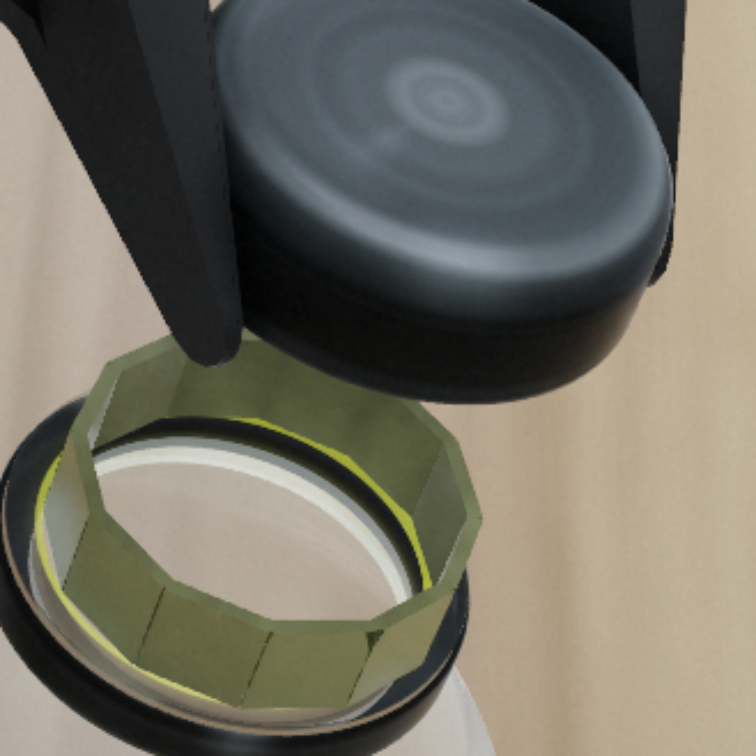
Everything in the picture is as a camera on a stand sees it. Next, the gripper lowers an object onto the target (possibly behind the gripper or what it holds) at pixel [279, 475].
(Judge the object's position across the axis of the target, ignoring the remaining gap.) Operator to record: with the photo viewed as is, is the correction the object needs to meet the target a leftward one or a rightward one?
Leftward

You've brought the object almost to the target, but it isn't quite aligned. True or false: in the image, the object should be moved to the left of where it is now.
True

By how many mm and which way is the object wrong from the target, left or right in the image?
1.1 mm right

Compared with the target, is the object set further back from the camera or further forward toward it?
Further back
